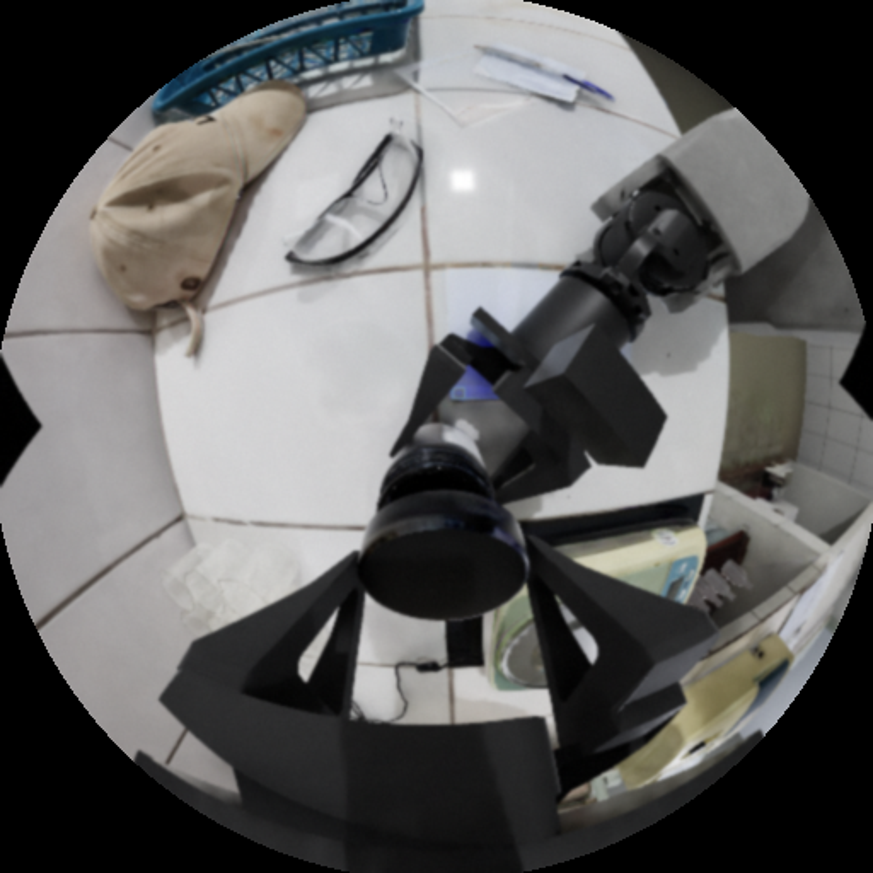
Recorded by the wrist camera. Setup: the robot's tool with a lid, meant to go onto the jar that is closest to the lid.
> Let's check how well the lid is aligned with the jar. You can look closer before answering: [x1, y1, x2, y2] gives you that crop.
[280, 430, 520, 670]
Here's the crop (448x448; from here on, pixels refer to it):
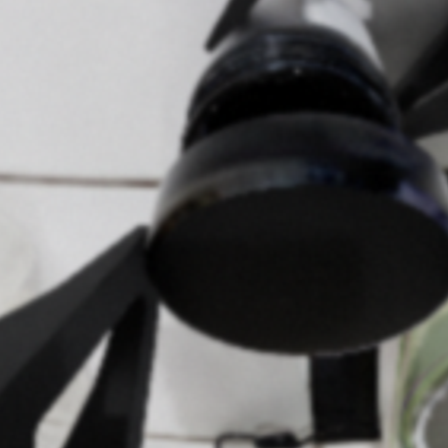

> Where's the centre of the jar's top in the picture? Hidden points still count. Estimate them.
(290, 177)

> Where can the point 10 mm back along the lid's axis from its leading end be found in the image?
(306, 262)

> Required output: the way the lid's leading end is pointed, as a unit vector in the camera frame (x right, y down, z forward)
[-0.01, -0.48, 0.88]

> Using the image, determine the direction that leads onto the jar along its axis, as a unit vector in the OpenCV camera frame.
[0.02, -0.23, 0.97]

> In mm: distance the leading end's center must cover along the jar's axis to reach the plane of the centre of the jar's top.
23 mm

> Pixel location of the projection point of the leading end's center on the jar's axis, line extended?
(288, 228)

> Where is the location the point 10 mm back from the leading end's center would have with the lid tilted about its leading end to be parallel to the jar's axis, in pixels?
(304, 253)

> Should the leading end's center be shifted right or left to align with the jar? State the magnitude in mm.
4 mm left

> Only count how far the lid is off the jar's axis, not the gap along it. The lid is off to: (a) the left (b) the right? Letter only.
b

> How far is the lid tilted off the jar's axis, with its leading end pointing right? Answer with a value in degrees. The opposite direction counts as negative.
-2

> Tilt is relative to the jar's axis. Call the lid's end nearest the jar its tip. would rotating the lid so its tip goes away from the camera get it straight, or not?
yes
